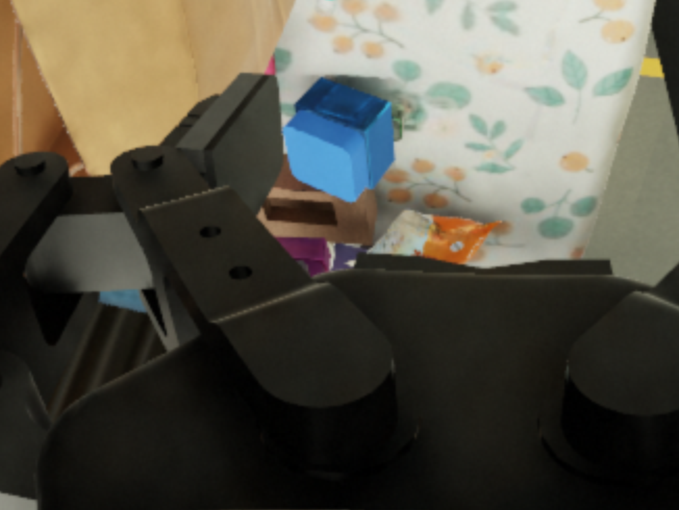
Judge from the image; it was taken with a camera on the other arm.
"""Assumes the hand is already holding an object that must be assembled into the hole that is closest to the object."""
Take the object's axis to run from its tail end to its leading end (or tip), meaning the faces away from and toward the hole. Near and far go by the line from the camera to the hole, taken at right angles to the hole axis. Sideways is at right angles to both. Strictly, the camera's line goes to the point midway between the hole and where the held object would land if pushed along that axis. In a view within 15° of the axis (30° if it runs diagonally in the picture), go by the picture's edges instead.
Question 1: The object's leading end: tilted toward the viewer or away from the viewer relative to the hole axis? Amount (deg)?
Toward, 8°

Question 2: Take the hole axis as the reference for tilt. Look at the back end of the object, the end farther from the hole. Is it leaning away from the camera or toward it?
Away

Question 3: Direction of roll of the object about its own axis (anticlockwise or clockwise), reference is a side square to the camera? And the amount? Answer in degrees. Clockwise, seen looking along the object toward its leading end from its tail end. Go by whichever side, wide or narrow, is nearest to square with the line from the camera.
Anticlockwise, 15°

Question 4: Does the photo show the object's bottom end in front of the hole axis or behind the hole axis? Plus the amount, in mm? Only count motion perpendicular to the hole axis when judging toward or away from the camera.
Unclear from this view: probably between 3 mm in front and 10 mm behind. A closer look or another angle would help.

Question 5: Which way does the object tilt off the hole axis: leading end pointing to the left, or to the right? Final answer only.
Left
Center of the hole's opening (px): (298, 211)
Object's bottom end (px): (290, 245)
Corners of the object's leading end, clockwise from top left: (248, 234), (325, 237), (331, 255), (257, 252)
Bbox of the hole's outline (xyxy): [259, 196, 338, 226]
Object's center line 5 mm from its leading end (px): (289, 250)
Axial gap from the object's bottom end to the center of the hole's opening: 36 mm
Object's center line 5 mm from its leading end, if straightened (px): (289, 250)
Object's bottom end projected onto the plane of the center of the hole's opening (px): (299, 211)
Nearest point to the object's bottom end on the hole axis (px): (290, 245)
